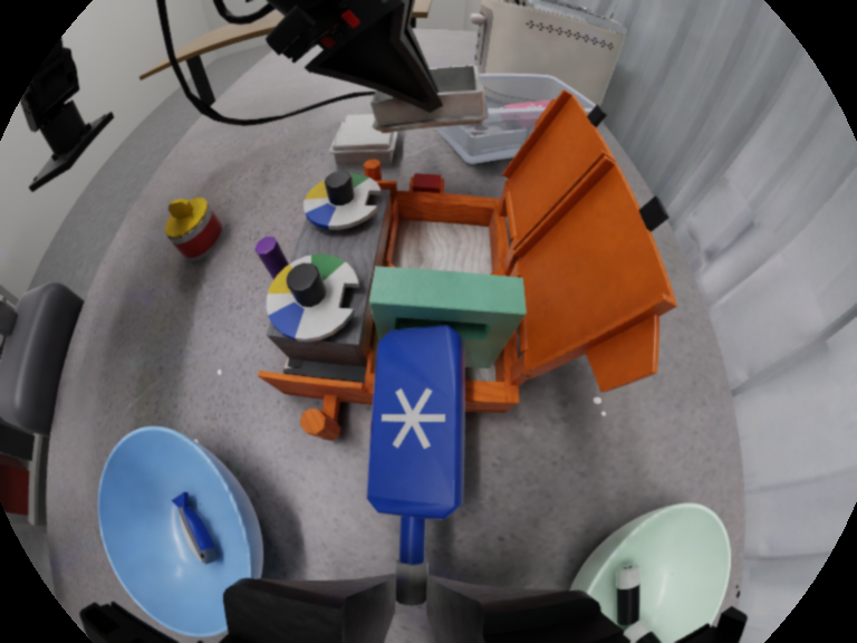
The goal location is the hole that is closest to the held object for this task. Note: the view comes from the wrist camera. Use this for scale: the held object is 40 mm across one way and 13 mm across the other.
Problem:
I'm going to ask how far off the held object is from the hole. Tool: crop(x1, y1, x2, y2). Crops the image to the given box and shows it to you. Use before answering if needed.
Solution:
crop(120, 163, 600, 643)
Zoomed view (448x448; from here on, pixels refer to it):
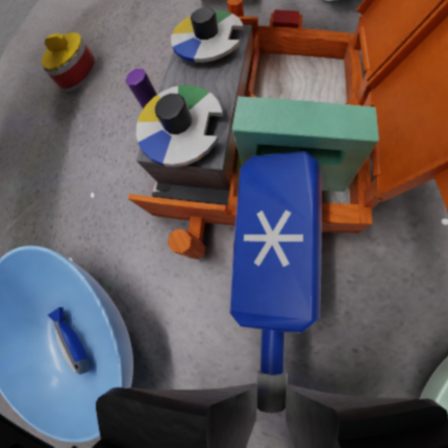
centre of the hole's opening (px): [299, 155]
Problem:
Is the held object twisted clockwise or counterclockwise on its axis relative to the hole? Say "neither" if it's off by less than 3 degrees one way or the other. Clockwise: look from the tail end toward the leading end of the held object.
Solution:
counterclockwise
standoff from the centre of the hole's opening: 1 mm
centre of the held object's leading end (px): [280, 157]
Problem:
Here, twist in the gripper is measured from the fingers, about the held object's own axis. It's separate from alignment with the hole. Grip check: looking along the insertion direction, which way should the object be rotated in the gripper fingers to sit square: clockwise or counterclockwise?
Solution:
Clockwise
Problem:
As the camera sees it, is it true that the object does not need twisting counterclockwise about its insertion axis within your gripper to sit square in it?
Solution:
Yes
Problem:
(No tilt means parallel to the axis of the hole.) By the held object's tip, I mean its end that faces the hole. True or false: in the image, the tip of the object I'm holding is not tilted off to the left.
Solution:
False
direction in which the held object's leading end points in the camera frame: [0.03, -0.91, 0.42]
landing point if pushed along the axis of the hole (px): [281, 154]
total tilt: 2 degrees
